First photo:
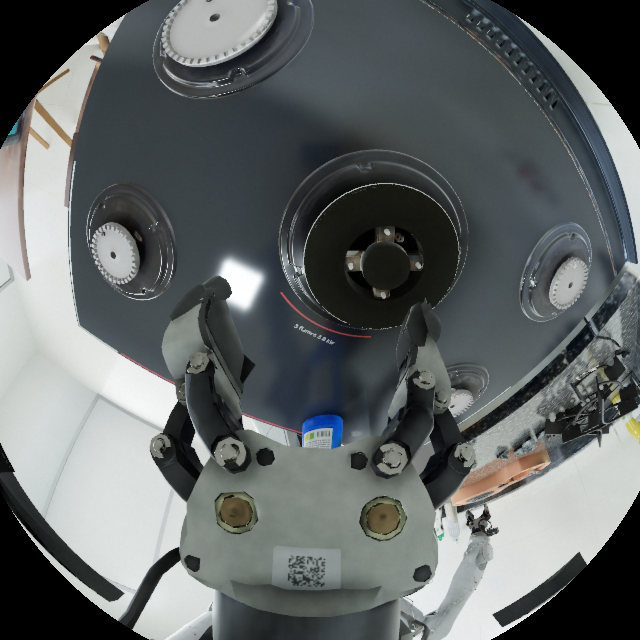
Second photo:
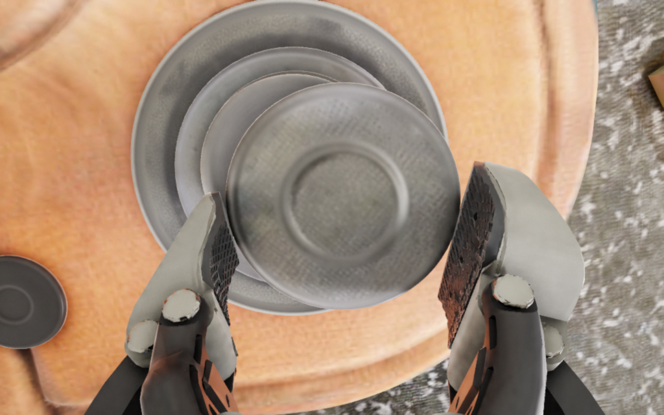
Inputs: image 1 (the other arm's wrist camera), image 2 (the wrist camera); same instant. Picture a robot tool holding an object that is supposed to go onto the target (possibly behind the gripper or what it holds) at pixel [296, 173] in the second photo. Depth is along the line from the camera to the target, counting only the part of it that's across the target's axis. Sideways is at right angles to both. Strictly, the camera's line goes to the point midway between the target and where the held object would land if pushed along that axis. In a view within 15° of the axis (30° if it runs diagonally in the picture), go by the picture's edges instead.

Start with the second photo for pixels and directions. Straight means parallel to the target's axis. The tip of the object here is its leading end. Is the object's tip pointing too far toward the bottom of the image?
No
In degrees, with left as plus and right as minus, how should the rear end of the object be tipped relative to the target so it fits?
-4°
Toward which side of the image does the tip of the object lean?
Right
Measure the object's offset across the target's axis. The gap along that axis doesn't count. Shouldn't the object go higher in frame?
Yes
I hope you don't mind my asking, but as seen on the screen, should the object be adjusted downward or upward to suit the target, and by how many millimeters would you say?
Upward, 5.9 mm
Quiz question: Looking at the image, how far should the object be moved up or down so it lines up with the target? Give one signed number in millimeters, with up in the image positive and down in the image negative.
+5.9 mm
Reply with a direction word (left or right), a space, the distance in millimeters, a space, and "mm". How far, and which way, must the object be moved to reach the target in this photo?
left 16.1 mm
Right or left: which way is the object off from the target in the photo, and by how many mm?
Right, 16.1 mm
